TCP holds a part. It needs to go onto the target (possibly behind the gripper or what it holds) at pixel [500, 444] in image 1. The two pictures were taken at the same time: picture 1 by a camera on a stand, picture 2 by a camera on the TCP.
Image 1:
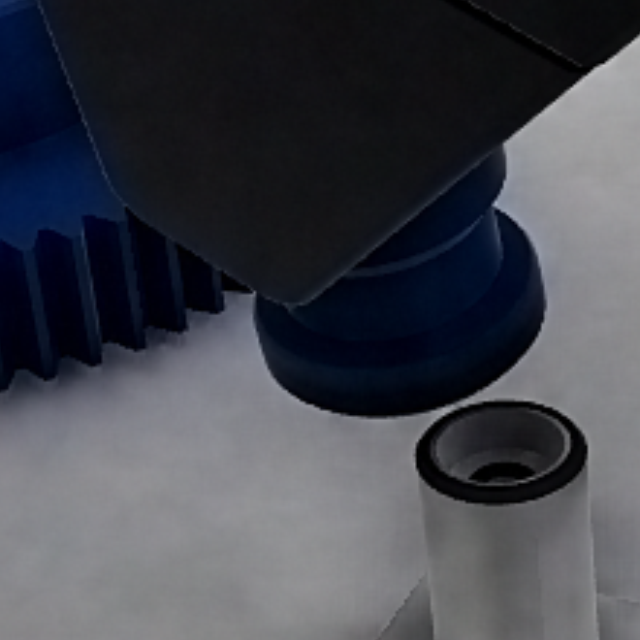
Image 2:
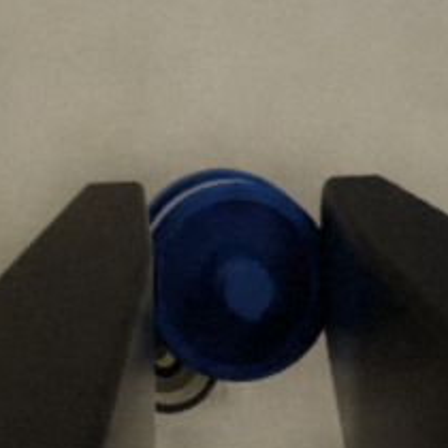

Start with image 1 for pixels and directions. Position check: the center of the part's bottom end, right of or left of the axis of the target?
Left
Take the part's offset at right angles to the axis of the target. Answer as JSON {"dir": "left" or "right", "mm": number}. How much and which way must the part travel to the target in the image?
{"dir": "right", "mm": 4.2}
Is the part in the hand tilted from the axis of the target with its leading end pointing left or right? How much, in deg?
Right, 6°
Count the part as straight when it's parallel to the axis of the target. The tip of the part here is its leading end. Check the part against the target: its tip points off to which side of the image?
Right
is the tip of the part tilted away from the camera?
yes
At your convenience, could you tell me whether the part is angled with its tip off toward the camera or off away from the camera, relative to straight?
Away
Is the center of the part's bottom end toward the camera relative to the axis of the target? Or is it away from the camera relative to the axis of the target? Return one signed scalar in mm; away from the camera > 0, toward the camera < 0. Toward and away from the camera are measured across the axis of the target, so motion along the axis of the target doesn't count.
7.3
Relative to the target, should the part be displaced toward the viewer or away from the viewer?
Toward the viewer
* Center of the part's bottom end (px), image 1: x=404, y=326
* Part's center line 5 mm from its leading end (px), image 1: x=386, y=249
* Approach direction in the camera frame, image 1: [0.11, 0.90, 0.43]
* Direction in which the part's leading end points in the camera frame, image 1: [0.21, 0.82, 0.53]
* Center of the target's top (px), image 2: x=171, y=359
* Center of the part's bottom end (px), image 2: x=220, y=262
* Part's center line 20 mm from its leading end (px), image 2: x=245, y=289
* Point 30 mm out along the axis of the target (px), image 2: x=276, y=436
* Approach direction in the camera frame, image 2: [-0.20, 0.12, 0.97]
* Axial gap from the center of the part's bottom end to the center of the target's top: 2.7 mm
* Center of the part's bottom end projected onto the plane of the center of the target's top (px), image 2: x=212, y=259
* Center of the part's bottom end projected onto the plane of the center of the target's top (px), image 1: x=409, y=371
